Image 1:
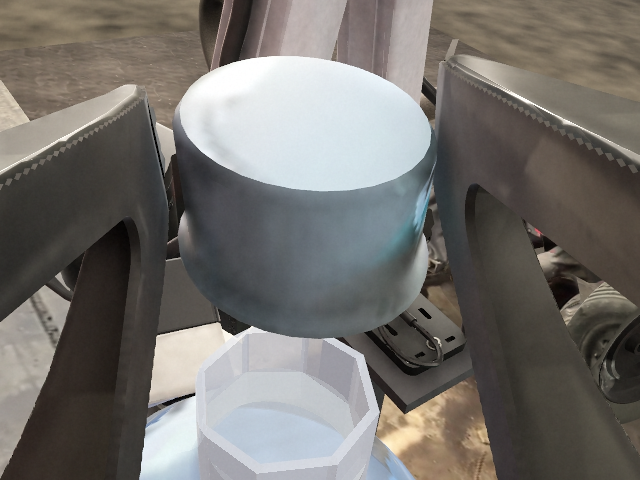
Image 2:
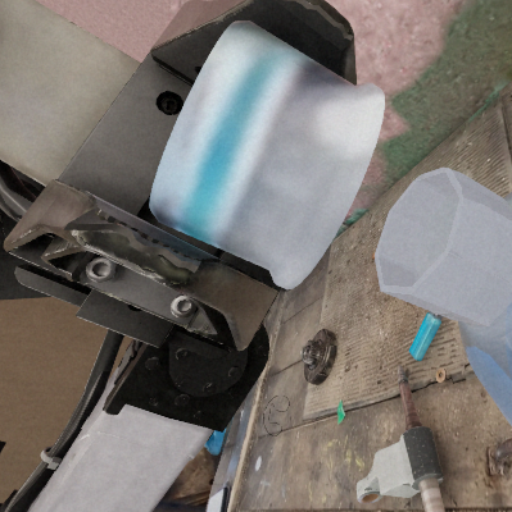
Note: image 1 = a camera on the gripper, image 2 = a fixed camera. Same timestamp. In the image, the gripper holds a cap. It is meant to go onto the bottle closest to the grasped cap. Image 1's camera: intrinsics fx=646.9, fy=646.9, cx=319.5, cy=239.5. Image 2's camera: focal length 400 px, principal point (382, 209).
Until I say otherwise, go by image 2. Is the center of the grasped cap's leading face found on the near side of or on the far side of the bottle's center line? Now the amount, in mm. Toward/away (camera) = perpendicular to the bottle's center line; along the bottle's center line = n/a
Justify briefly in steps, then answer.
Image 2: leading end at (328, 186), bottle at (412, 229)
Image 1: leading end at (303, 244), bottle at (287, 389)
Let g be the gap along the axis, d the offset away from image 2's camera, and s the offset downward in image 2
s ≈ -0.3 mm
In image 2 it looks 15.0 mm out along the axis: 0.86 g + 0.51 d = 15.0
In image 1 it looks 19.7 mm out along the axis: 0.63 g - 0.77 d - 0.1 s = 19.7
Solving: g = 21.9 mm, d = -7.6 mm
Final answer: near side, 7.6 mm

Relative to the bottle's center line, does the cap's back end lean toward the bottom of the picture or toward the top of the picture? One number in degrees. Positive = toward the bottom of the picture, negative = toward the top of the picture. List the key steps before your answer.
Leading end at (328, 186)
20 mm back along its center line: (200, 128)
If it were straight, that would be at (201, 125)
The difference has a component of 3.6 px toward the bottom of the picture
At about 7.16 px/mm, that's 3.6 / 7.16 = 0.5 mm
Its back end leans asin(0.5 / 20) = 1° that way, so its leading end points toward the top of the picture
Final answer: 1

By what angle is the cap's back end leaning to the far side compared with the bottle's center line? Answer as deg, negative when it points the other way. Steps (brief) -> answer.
If it were straight, the cap would be seen about 73° from end-on
It's seen about 78° from end-on
Its back end leans 78 - 73 = 5° to the far side, so its leading end points to the near side
Final answer: 5
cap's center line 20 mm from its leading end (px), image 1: (316, 120)
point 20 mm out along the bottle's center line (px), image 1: (295, 291)
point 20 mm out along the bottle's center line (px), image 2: (325, 187)
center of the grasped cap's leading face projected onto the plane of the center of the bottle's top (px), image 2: (432, 237)
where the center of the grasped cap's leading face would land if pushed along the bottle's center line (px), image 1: (295, 351)

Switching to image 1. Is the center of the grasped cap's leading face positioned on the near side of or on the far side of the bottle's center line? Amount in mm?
far side, 7.6 mm
